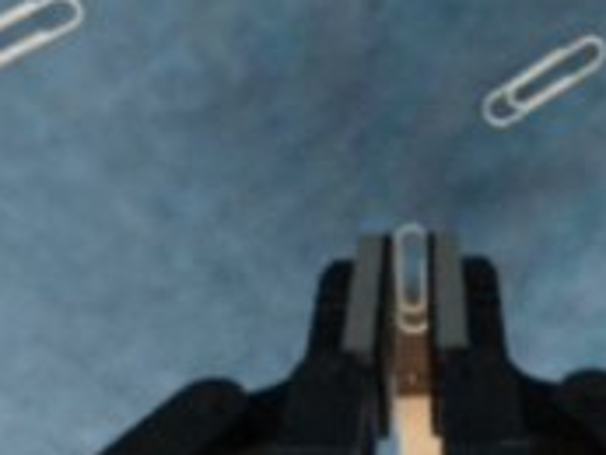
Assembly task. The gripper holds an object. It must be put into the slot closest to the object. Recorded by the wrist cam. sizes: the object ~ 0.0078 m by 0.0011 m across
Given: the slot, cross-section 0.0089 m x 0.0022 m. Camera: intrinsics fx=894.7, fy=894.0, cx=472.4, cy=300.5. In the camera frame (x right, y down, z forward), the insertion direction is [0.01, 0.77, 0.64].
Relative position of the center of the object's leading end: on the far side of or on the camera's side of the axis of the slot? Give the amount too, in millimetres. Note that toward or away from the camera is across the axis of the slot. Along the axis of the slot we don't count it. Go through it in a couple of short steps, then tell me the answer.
Leading end at [414, 331], slot at [431, 376]
Gap along the axis ≈ 9.6 mm
Pushed straight in, it lands at [417, 363]
Its miss has a component of 14.3 px away from the camera
Scale that way ≈ 3.12 px/mm
Offset = 14.3 / 3.12 = 4.6 mm
=> far side, 4.6 mm
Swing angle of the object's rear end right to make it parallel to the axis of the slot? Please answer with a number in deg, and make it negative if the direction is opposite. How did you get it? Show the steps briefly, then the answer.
Leading end at [414, 331]
20 mm back along its center line: [410, 260]
If it were straight, that would be at [409, 258]
The difference has a component of 1.1 px right
At about 4.93 px/mm, that's 1.1 / 4.93 = 0.2 mm
Its rear end leans asin(0.2 / 20) = 1° that way, so its leading end points left
=> -1
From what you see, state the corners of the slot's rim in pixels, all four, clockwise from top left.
[411, 373], [451, 372], [451, 379], [411, 381]
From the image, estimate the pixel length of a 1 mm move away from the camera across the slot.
3.2
